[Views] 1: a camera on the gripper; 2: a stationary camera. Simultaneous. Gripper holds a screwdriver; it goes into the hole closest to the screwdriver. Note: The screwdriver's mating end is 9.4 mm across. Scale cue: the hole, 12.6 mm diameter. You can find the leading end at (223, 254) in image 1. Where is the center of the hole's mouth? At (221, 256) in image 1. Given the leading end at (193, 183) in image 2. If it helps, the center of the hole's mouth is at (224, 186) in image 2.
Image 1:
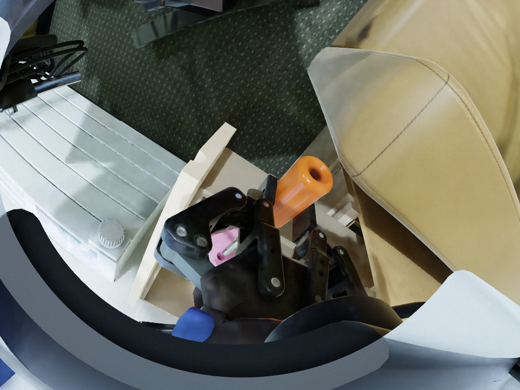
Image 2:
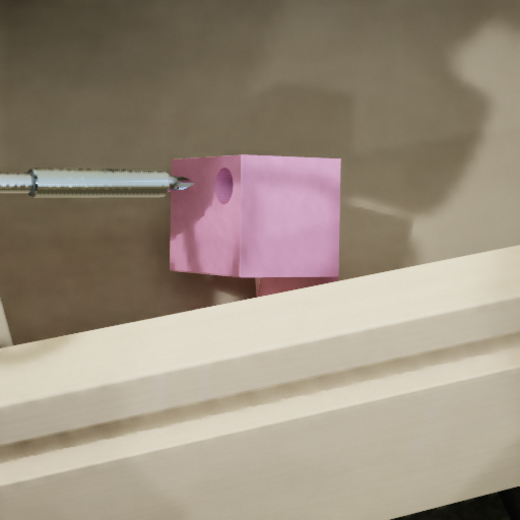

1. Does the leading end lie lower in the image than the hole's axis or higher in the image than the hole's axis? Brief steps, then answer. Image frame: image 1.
Leading end at (223, 254), hole at (221, 256)
Gap along the axis ≈ 13.3 mm
Pushed straight in, it lands at (219, 257)
Its miss has a component of 1.4 px toward the bottom of the picture
Scale that way ≈ 0.71 px/mm
Offset = 1.4 / 0.71 = 2.0 mm
So: lower
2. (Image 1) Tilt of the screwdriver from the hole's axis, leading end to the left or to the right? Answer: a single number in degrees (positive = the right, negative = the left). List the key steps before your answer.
Leading end at (223, 254)
50 mm back along its center line: (237, 241)
If it were straight, that would be at (238, 242)
The difference has a component of 0.9 px to the left
At about 0.84 px/mm, that's 0.9 / 0.84 = 1.1 mm
Its rear end leans asin(1.1 / 50) = 1° that way, so its leading end points to the right
So: 1
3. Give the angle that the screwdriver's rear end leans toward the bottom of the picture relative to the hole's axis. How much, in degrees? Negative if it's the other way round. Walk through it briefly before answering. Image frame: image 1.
Leading end at (223, 254)
50 mm back along its center line: (237, 241)
If it were straight, that would be at (238, 242)
The difference has a component of 0.7 px toward the top of the picture
At about 0.84 px/mm, that's 0.7 / 0.84 = 0.8 mm
Its rear end leans asin(0.8 / 50) = 1° that way, so its leading end points toward the bottom of the picture
So: -1
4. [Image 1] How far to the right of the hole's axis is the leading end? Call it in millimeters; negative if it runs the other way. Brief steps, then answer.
Leading end at (223, 254), hole at (221, 256)
Gap along the axis ≈ 13.3 mm
Pushed straight in, it lands at (219, 257)
Its miss has a component of 1.7 px to the left
Scale that way ≈ 0.72 px/mm
Offset = 1.7 / 0.72 = 2.4 mm
So: -2.4
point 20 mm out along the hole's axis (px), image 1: (226, 252)
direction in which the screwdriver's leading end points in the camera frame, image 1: [-0.45, 0.48, 0.75]
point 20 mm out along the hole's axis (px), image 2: (171, 184)
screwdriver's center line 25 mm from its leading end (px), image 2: (125, 182)
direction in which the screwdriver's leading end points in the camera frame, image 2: [0.86, -0.03, 0.51]
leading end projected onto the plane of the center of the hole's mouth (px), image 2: (228, 184)
